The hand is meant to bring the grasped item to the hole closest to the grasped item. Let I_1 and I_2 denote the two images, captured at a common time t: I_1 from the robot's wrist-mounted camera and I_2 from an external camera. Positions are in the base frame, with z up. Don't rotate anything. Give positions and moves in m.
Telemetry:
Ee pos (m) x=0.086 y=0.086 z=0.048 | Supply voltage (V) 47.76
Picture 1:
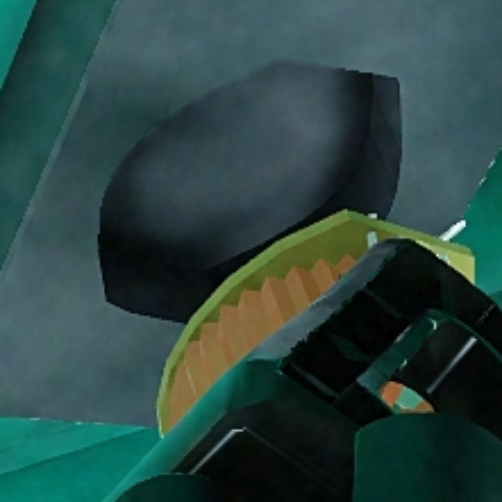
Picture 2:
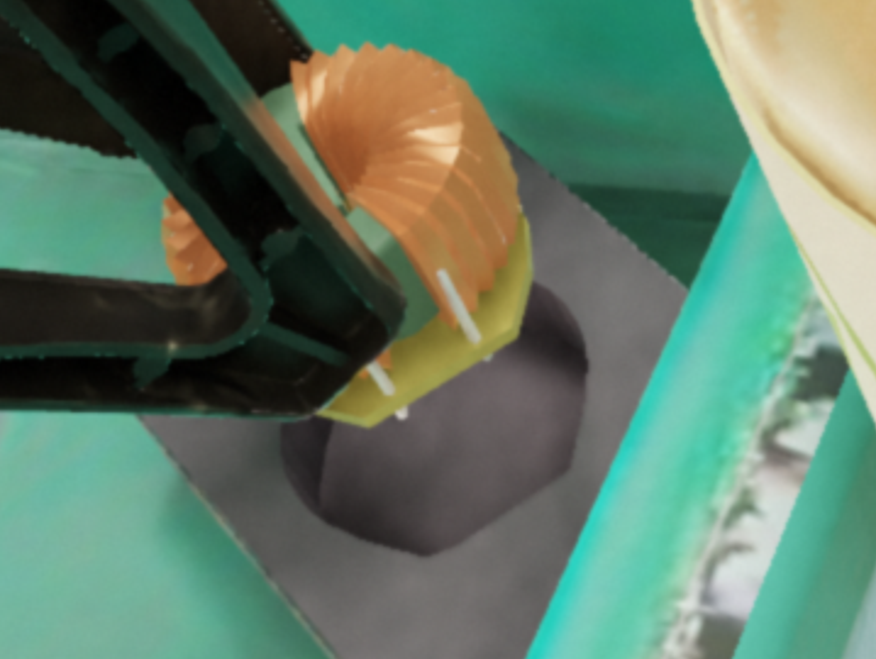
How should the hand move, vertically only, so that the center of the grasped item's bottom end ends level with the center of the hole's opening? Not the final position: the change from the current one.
x=0.000 y=0.000 z=-0.019

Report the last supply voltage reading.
47.76 V
